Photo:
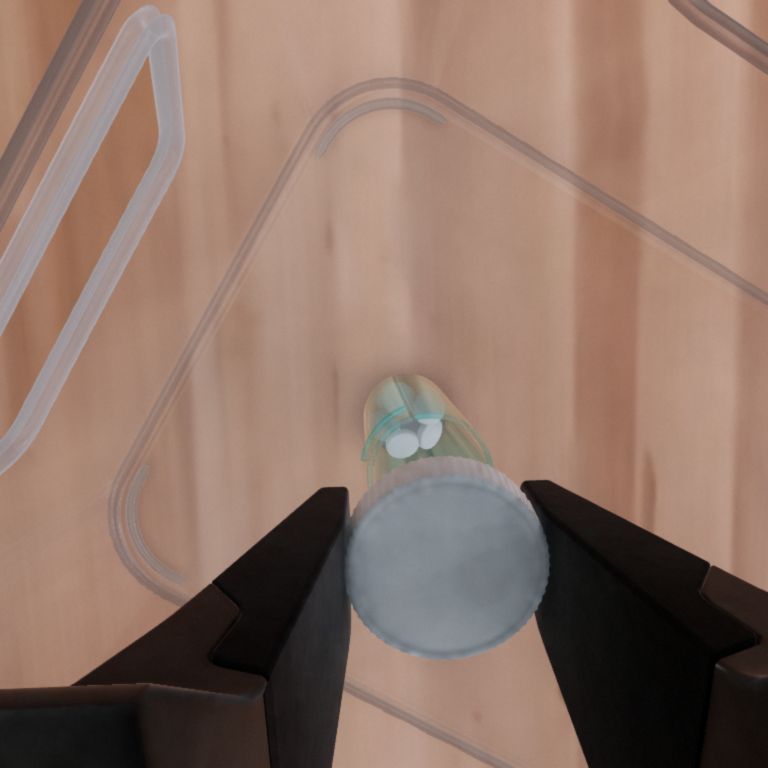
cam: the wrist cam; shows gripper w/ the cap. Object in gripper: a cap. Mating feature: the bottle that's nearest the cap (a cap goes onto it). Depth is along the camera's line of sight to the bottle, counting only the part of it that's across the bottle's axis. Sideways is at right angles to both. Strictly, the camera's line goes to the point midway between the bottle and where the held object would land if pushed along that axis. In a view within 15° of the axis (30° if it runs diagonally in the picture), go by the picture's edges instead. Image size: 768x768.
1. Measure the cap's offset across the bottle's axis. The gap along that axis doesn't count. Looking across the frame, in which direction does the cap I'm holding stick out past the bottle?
To the left.
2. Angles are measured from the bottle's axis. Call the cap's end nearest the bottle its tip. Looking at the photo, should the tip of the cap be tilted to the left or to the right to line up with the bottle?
To the left.
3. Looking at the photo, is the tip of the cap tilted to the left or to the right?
To the right.
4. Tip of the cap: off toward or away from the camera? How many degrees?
Toward, 6°
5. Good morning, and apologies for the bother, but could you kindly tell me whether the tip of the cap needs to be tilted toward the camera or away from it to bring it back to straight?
Away
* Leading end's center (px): (442, 546)
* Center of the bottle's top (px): (430, 476)
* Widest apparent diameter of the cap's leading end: 196 px
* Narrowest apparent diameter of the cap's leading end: 177 px
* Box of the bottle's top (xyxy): [367, 413, 494, 537]
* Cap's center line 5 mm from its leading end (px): (446, 565)
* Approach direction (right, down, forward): [-0.04, -0.14, 0.99]
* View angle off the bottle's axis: 16 deg
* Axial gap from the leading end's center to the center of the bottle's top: 32.4 mm
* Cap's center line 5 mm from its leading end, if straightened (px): (446, 560)
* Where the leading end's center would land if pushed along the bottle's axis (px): (420, 481)
